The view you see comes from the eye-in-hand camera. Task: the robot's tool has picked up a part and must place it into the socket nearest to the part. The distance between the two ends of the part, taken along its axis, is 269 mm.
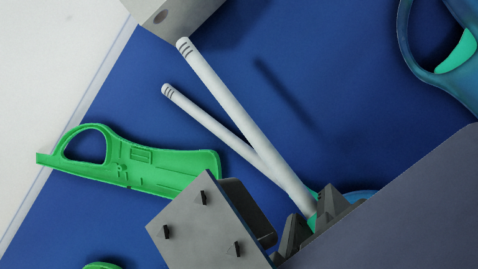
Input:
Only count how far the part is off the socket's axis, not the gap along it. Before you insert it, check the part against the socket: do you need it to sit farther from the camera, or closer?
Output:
Farther
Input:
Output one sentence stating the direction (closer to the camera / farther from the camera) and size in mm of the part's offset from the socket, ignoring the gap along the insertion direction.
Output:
The part is 3.5 mm closer to the camera.
